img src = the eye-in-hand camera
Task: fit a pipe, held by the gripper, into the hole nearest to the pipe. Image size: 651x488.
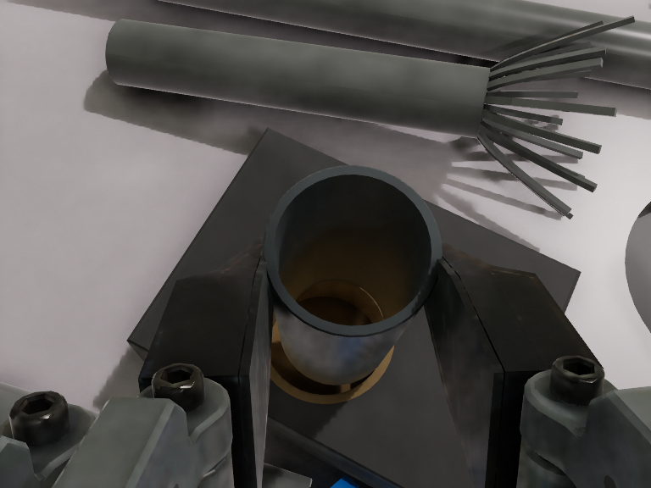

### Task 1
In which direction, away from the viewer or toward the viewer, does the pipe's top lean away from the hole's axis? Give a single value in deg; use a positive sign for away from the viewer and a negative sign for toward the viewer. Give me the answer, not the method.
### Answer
-7
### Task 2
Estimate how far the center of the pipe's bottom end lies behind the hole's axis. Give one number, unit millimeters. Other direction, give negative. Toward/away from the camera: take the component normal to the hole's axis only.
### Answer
-0.1
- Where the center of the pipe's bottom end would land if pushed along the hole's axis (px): [334, 335]
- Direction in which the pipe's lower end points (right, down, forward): [-0.02, 0.29, 0.96]
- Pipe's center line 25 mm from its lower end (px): [339, 308]
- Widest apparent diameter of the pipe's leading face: 112 px
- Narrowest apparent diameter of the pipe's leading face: 110 px
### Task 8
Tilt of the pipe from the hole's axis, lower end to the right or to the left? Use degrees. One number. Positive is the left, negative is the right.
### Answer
+1
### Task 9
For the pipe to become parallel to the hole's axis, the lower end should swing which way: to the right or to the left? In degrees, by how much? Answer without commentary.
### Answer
1° right
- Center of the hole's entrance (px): [325, 333]
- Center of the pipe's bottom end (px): [335, 328]
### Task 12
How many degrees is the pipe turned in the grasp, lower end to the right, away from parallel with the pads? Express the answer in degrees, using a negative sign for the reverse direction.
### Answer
-1
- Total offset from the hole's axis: 2.7 mm
